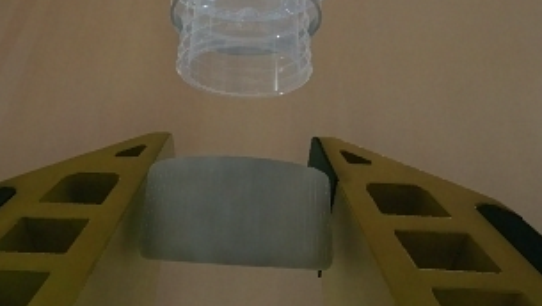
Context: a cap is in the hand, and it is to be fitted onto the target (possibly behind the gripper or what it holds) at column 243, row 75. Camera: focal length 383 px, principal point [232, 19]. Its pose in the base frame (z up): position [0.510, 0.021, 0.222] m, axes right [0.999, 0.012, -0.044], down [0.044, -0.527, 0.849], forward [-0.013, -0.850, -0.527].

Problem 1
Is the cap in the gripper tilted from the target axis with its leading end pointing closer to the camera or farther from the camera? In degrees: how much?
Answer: 0 degrees

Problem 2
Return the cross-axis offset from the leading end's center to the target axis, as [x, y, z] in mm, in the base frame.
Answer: [0.3, 5.3, 0.0]

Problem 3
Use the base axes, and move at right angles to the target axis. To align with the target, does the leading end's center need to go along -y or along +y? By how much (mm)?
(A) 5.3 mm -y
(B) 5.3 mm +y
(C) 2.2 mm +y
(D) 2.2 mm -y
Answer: B

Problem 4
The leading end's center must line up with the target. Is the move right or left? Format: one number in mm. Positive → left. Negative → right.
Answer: -0.4

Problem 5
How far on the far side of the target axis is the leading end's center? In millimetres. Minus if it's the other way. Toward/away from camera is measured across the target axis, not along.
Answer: 5.3

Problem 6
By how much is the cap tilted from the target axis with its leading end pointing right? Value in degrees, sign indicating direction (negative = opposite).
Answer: 1

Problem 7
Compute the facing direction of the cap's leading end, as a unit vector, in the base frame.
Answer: [0.01, 0.00, -1.00]
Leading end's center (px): [238, 176]
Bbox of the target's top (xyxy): [175, 43, 312, 99]
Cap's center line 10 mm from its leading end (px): [235, 234]
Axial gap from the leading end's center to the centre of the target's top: 19.2 mm
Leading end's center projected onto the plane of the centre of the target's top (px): [241, 85]
